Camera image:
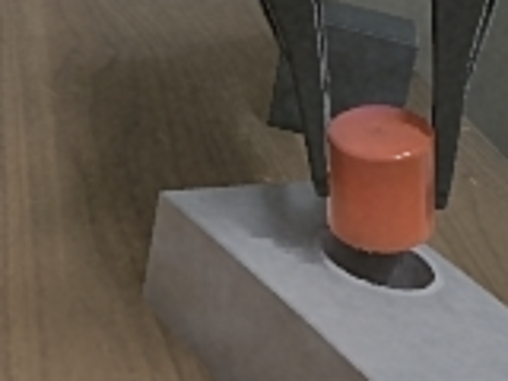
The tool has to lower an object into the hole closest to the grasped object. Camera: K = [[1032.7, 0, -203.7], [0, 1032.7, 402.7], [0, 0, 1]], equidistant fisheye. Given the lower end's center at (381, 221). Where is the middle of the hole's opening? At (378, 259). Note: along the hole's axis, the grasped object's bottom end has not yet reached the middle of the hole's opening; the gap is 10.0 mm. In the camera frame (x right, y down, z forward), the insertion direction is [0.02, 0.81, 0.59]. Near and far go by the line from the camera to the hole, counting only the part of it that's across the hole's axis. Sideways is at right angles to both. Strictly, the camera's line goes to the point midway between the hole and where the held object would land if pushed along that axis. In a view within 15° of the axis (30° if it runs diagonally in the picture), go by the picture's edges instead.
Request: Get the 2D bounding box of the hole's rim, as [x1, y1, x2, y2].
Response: [321, 231, 434, 290]

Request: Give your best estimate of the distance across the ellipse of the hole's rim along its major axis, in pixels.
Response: 118

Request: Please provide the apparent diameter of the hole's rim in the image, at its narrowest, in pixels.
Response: 48

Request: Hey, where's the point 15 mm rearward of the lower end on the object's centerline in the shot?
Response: (381, 167)

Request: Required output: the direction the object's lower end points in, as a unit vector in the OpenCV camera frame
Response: [0.31, 0.74, 0.60]

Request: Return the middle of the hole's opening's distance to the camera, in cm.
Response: 26.9 cm

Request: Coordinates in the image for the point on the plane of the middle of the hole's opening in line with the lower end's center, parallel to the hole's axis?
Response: (371, 257)

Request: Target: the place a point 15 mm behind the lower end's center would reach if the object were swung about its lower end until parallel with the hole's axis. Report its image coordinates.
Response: (395, 165)

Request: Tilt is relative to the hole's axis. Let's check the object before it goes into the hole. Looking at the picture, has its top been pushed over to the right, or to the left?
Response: Left

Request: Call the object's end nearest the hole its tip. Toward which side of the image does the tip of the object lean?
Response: Right

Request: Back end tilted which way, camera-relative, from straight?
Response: Toward the camera.

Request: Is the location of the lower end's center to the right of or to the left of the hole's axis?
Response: left

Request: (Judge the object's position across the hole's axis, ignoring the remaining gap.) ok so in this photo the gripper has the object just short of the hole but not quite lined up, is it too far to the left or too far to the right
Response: too far to the left

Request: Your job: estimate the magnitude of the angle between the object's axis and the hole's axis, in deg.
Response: 17
